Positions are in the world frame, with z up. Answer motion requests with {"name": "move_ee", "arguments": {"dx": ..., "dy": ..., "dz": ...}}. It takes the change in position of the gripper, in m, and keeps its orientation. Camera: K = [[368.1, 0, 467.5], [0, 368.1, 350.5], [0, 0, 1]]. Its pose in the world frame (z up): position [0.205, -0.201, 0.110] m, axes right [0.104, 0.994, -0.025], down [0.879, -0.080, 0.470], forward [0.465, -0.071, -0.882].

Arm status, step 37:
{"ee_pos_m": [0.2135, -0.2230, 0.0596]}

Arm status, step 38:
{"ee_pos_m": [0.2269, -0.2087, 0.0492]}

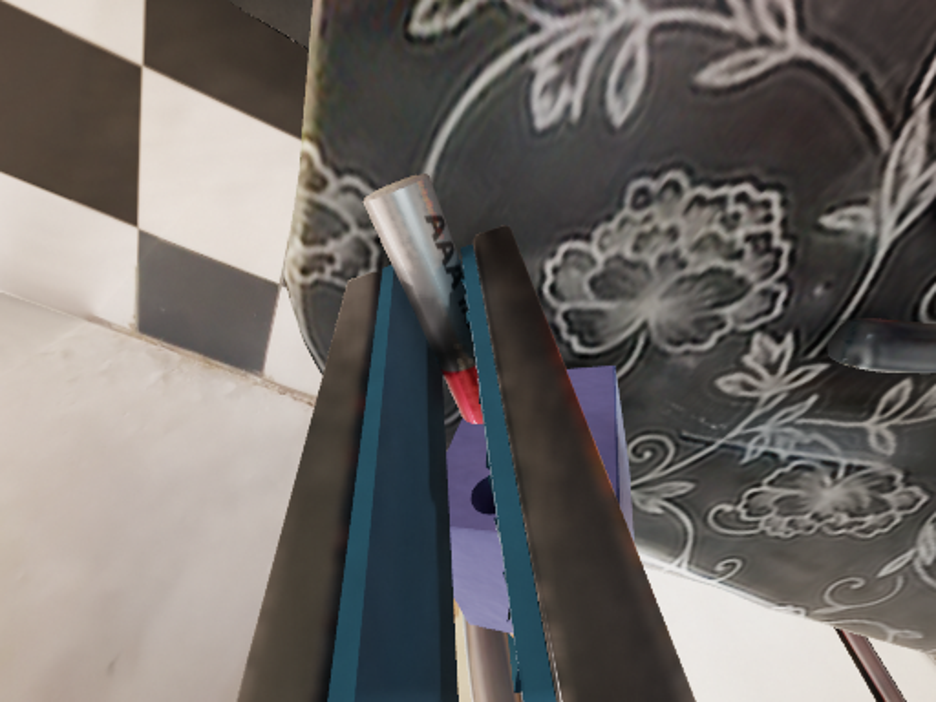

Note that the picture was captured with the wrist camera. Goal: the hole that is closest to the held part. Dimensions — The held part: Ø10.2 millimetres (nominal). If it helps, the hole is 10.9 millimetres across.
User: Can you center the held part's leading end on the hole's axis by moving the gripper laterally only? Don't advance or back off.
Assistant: {"name": "move_ee", "arguments": {"dx": 0.0009, "dy": -0.0047, "dz": 0.0011}}
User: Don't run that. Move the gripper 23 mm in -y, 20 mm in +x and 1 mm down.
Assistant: {"name": "move_ee", "arguments": {"dx": 0.0200, "dy": -0.0230, "dz": -0.0010}}
